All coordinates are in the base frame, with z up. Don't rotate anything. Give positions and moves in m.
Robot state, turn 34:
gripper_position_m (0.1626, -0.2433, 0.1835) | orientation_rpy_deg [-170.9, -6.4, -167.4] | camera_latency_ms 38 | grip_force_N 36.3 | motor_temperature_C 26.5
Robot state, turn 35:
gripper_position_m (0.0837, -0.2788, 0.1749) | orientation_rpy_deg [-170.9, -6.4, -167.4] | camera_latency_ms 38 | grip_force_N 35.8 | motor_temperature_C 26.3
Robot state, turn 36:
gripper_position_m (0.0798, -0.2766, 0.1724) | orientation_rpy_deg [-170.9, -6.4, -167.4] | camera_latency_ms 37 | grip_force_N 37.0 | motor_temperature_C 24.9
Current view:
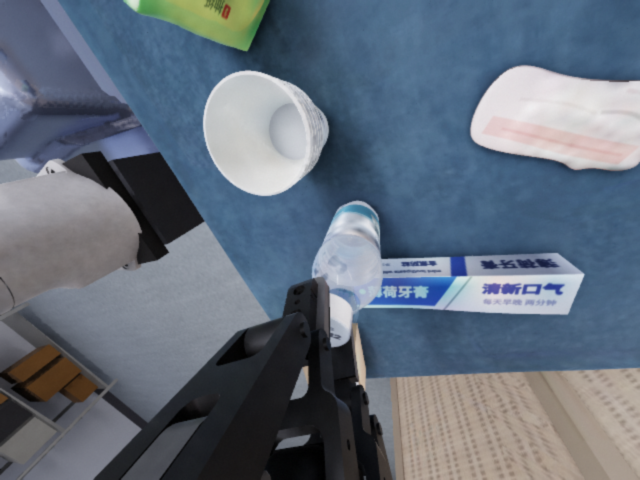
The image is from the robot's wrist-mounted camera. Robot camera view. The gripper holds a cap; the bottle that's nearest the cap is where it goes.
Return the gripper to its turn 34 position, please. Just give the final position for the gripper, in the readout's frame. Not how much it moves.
(0.1626, -0.2433, 0.1835)

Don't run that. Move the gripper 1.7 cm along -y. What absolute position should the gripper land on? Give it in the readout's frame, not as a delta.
(0.0798, -0.2936, 0.1724)

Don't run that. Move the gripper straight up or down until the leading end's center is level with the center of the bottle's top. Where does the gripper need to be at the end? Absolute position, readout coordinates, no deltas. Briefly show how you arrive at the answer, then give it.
Now at (0.0798, -0.2766, 0.1724)
Move by (0.0000, 0.0000, -0.0073)
x: 0.0798 + 0.0000 = 0.0798
y: -0.2766 + 0.0000 = -0.2766
z: 0.1724 - 0.0073 = 0.1651
So: (0.0798, -0.2766, 0.1651)
